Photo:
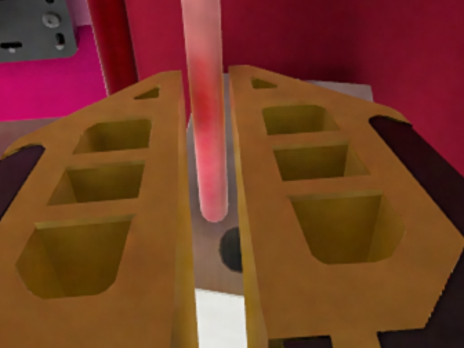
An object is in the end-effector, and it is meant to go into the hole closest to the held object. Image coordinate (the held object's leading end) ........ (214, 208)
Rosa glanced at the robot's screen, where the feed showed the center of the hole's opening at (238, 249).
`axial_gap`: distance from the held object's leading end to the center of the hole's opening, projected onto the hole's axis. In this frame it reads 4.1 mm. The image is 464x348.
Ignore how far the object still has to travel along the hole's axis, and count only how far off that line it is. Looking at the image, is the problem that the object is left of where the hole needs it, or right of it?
It's left of it.
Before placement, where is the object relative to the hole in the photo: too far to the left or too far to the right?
It's too far to the left.
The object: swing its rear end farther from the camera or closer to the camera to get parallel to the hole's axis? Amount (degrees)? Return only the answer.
0°
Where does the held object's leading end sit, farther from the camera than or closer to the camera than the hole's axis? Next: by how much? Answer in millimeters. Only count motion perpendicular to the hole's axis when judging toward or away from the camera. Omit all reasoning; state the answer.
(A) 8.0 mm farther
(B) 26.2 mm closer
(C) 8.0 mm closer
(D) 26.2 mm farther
A
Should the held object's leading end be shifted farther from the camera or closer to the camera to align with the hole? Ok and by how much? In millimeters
closer, 8.0 mm
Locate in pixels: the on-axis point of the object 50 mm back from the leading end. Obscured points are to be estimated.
(204, 56)
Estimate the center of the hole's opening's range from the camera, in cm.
12.7 cm
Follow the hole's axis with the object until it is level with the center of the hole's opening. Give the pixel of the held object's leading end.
(215, 218)
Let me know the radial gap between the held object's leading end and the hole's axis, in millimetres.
9.7 mm
